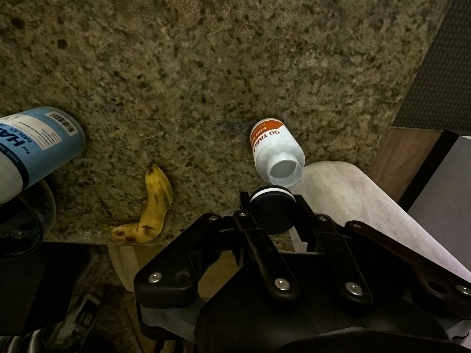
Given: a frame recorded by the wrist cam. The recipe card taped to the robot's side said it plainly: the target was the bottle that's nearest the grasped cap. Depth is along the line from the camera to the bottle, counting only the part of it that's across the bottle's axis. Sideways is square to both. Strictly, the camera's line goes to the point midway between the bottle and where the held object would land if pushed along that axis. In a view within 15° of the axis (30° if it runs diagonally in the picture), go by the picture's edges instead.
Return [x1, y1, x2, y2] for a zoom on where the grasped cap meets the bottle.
[210, 120, 340, 250]
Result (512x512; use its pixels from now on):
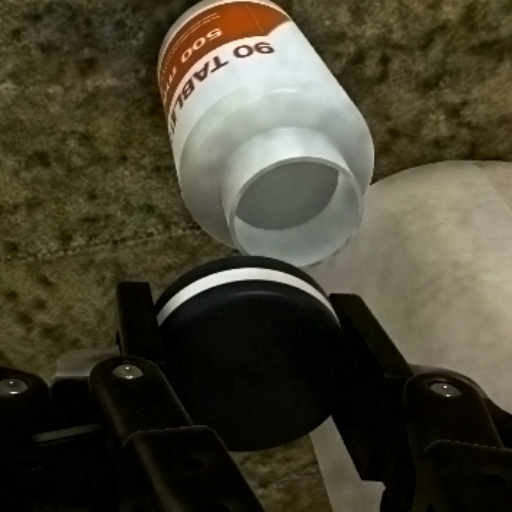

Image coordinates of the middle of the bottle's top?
(296, 216)

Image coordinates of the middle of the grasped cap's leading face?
(239, 335)

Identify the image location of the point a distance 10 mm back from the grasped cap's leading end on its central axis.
(246, 365)

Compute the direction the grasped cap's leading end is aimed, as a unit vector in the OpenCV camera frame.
[0.01, -0.46, 0.89]

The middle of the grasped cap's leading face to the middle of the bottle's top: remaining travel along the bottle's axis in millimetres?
30.0 mm

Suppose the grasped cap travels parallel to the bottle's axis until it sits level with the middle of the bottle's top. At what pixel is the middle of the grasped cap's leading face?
(219, 256)

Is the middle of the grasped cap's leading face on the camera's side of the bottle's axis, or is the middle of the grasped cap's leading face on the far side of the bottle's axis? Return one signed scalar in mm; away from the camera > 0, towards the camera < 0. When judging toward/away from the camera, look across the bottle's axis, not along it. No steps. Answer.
4.1

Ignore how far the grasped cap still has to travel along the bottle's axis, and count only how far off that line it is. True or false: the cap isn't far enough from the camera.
False

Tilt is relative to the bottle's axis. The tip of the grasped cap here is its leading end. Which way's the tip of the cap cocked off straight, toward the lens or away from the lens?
Away

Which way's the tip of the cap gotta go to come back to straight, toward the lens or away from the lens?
Toward

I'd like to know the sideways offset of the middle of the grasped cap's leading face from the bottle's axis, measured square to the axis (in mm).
20.7 mm
